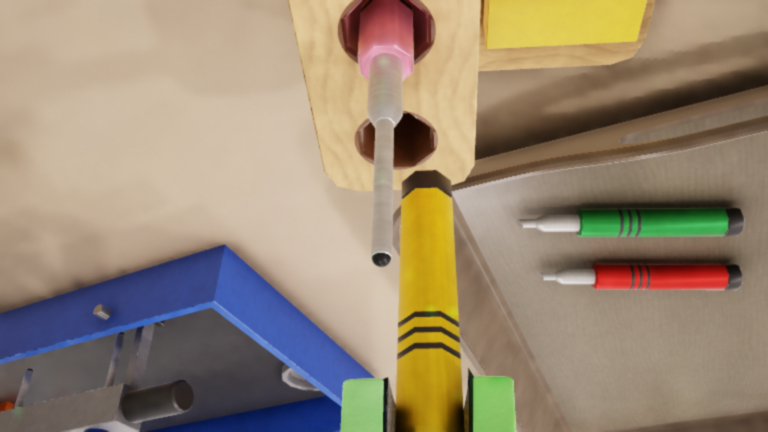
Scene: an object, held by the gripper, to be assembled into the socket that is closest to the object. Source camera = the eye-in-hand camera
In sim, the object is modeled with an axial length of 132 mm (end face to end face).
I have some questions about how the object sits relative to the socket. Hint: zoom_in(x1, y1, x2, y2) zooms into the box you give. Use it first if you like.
zoom_in(180, 10, 550, 380)
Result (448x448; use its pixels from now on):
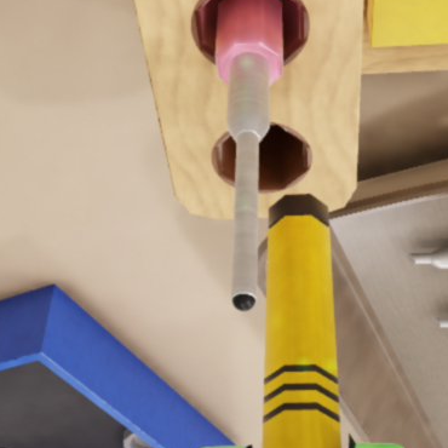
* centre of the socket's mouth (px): (261, 159)
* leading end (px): (298, 213)
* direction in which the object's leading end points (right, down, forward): [0.04, -0.69, 0.73]
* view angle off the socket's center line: 45 deg
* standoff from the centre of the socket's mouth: 21 mm
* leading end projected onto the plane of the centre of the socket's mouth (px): (296, 146)
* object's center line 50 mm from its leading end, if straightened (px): (304, 419)

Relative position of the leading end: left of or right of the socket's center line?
right

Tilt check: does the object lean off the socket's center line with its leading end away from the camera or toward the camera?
away

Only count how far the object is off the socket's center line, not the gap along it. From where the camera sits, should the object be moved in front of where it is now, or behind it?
behind
